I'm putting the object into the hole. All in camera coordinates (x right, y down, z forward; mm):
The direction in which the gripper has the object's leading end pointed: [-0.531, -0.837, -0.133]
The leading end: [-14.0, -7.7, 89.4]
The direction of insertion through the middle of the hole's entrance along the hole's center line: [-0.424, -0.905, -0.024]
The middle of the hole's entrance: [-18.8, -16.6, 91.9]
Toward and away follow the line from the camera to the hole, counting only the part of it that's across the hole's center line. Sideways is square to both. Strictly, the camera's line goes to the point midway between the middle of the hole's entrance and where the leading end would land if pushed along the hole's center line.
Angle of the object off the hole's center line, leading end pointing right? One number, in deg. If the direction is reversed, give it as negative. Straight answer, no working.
-8
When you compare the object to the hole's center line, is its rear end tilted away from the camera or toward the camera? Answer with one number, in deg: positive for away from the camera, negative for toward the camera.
5
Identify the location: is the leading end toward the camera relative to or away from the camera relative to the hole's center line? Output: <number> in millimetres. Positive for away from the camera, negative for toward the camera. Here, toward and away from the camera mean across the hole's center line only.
-2.8
